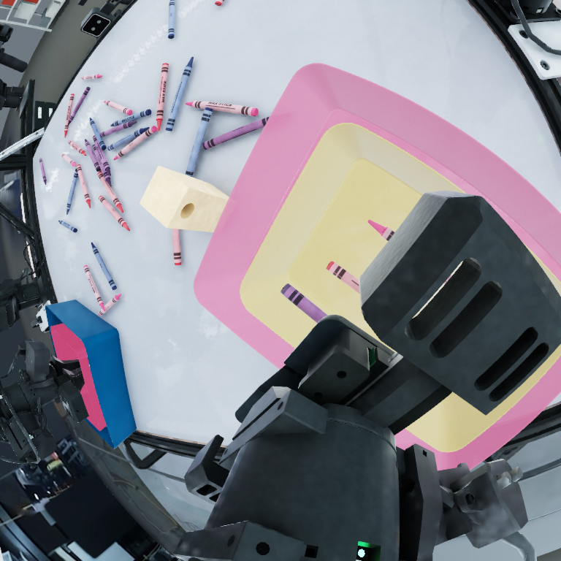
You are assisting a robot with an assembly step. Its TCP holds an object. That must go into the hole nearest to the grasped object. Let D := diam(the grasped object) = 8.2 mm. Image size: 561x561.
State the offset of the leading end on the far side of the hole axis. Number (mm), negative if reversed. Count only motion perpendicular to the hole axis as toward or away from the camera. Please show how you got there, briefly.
Leading end at (284, 287), hole at (187, 210)
Gap along the axis ≈ 92.6 mm
Pushed straight in, it lands at (189, 212)
Its miss has a component of 2.6 px further from the camera
Scale that way ≈ 0.76 px/mm
Offset = 2.6 / 0.76 = 3.4 mm
Final answer: 3.4
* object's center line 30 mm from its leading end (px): (320, 317)
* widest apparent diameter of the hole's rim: 18 px
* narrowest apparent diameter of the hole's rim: 10 px
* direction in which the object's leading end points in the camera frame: [-0.76, -0.63, 0.16]
